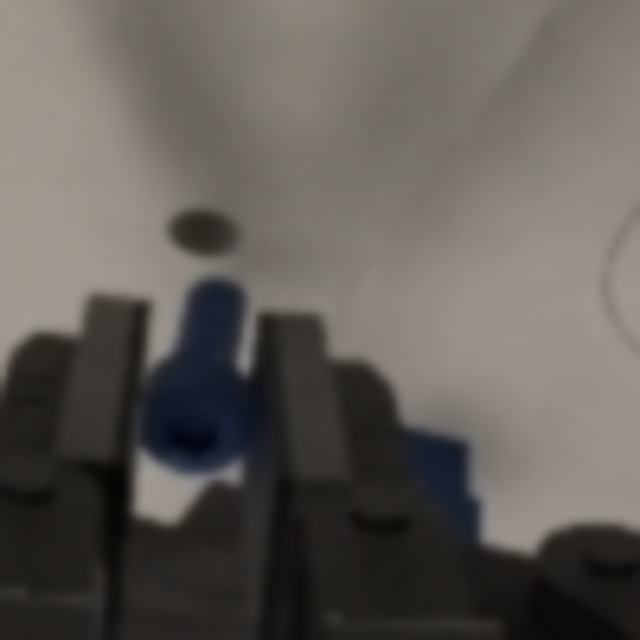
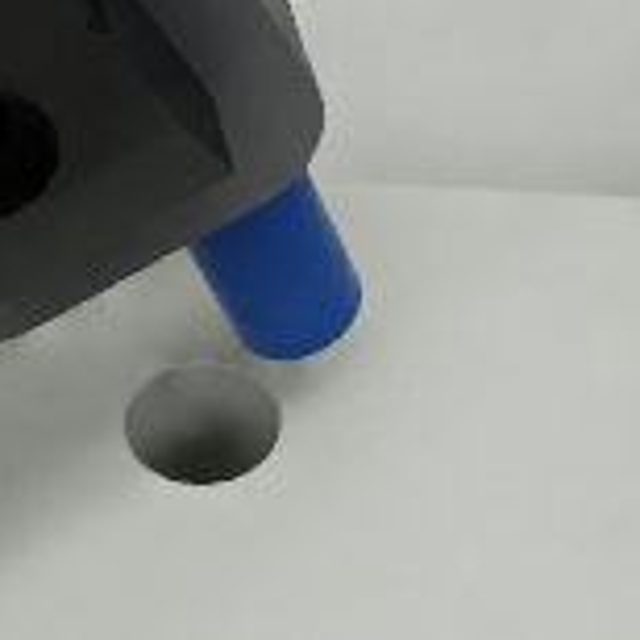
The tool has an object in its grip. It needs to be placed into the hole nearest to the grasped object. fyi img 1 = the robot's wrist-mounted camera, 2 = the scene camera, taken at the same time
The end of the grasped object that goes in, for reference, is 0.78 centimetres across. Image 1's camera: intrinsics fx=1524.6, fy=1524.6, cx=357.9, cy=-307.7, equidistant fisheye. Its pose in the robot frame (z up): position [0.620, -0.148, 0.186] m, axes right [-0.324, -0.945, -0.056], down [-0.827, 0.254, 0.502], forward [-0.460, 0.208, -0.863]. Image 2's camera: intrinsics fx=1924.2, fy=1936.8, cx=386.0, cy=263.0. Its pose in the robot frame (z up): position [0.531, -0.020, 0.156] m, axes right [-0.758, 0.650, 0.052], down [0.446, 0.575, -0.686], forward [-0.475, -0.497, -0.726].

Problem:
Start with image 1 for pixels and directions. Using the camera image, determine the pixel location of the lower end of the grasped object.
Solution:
(217, 301)

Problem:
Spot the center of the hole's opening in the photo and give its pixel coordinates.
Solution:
(204, 235)

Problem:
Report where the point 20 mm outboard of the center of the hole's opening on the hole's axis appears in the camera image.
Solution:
(182, 367)

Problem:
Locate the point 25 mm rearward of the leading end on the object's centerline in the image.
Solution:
(192, 424)

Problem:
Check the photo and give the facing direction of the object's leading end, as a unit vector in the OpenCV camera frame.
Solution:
[0.03, -0.18, 0.98]

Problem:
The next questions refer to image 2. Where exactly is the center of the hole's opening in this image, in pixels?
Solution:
(202, 419)

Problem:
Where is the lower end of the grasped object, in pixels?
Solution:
(299, 308)

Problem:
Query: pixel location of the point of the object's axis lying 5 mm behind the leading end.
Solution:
(272, 257)

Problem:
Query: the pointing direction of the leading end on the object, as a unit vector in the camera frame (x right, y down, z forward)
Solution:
[0.27, 0.58, 0.76]

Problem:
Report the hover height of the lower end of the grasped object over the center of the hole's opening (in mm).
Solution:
5 mm

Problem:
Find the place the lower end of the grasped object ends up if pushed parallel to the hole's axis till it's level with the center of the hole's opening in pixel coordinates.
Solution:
(298, 368)

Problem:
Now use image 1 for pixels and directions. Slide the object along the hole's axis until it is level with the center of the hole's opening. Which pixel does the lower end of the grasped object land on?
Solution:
(222, 268)

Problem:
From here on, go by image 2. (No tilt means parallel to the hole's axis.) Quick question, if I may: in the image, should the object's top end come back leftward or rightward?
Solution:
It should come back 19.0° rightward.

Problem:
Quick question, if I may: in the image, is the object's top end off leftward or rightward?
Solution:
It is off 19.0° leftward.

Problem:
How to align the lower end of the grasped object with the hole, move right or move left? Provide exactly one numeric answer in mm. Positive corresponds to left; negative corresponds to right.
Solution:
6

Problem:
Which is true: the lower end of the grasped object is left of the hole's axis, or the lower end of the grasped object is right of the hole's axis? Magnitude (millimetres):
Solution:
Right, 6 mm

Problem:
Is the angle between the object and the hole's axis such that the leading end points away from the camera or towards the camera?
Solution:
Away

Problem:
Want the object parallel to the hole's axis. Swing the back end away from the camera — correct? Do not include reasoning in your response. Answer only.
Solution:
Yes

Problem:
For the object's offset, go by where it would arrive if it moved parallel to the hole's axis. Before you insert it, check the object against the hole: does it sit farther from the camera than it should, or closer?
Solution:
Farther

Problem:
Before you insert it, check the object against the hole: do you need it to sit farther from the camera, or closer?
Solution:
Closer
